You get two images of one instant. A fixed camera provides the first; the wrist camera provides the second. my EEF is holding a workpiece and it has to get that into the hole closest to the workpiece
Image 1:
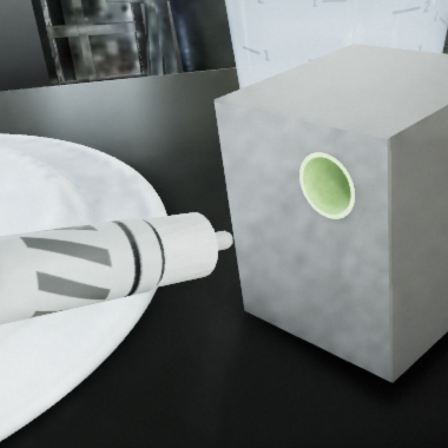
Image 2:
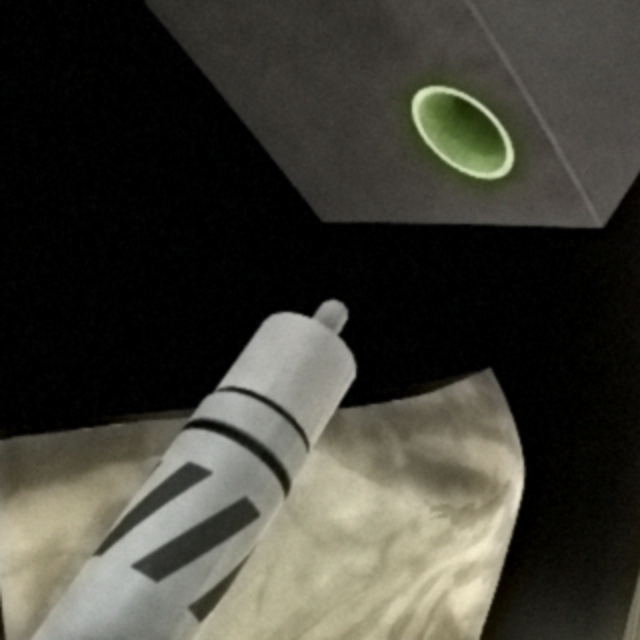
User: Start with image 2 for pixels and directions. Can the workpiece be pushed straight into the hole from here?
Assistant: No. Swing the workpiece's tail end 5° left and 16° to the far side, pivoting on its leading end. Shift the workpiece 2 mm left and 1 mm to the far side. Then guide it straight in.
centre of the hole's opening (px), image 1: (326, 186)
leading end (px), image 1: (230, 239)
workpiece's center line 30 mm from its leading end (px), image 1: (73, 267)
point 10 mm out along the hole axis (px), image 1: (293, 205)
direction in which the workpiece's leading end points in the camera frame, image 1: [0.73, -0.15, 0.66]
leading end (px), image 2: (339, 304)
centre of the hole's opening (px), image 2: (461, 133)
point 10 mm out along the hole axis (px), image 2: (417, 188)
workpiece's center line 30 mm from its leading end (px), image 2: (193, 525)
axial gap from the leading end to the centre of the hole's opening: 28 mm
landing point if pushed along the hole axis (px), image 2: (473, 139)
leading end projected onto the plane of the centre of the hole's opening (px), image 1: (330, 181)
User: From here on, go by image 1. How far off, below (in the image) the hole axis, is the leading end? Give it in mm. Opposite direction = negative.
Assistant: 0
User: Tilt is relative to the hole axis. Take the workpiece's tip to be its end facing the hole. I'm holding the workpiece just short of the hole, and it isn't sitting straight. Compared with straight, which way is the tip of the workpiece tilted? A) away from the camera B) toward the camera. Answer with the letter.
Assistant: A
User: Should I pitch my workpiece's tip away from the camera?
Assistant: No.
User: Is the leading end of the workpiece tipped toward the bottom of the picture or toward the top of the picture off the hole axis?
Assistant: down
